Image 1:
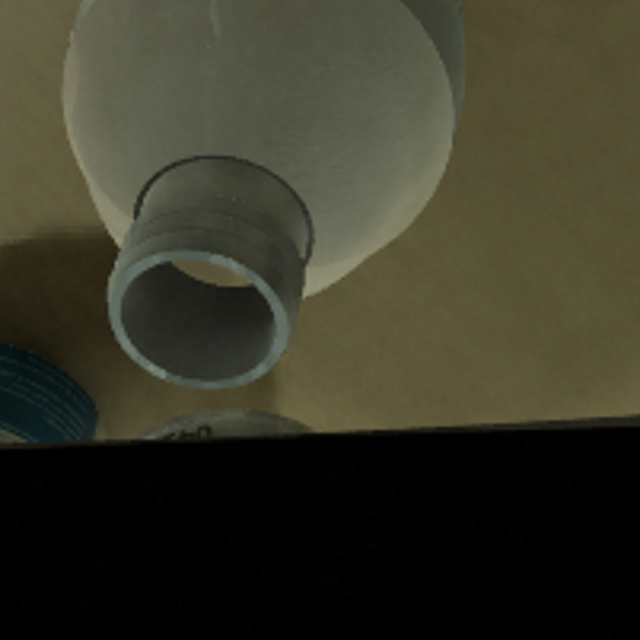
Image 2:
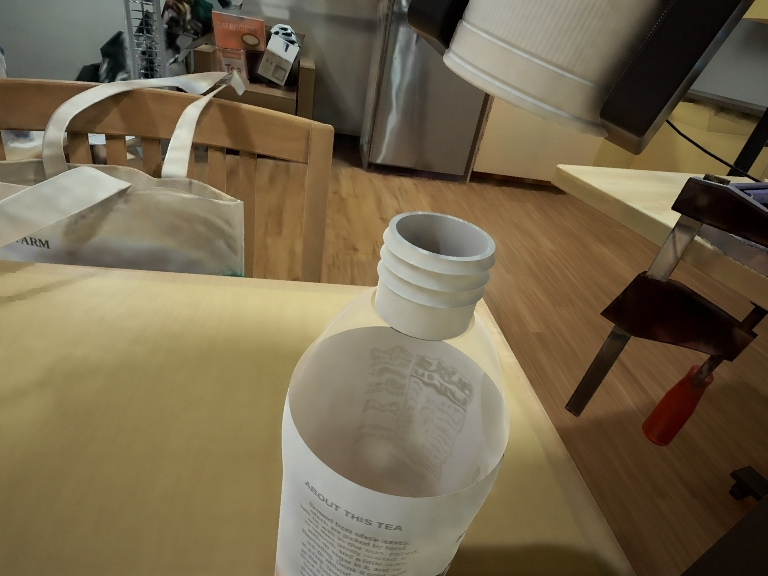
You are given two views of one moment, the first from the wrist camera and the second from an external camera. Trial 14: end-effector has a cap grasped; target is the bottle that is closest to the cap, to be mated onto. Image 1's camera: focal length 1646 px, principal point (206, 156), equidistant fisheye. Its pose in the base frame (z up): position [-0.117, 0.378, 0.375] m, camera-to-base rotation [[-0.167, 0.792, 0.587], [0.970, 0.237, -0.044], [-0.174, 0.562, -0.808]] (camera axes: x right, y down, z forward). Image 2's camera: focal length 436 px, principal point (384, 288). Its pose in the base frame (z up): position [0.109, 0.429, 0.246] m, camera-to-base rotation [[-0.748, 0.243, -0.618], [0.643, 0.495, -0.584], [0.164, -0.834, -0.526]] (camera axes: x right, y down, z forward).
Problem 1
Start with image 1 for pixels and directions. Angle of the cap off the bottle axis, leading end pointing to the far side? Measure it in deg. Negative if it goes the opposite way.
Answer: 4
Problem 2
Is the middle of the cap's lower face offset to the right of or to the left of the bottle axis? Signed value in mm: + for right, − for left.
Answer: 10
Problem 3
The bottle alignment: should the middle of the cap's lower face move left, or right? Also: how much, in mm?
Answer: 10 mm left
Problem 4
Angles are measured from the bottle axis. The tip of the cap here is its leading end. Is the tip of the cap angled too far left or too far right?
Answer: Too far left
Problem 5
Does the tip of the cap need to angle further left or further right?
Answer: Further right
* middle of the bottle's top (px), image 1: (197, 322)
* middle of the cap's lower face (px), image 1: (228, 505)
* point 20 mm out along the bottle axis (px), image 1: (169, 421)
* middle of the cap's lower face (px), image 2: (524, 95)
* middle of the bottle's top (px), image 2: (442, 233)
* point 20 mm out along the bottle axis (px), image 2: (464, 147)
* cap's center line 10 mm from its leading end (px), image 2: (556, 35)
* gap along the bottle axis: 32 mm
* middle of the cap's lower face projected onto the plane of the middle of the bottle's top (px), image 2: (475, 252)
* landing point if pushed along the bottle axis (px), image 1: (267, 336)
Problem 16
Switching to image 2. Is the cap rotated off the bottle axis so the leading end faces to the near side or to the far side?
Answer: far side
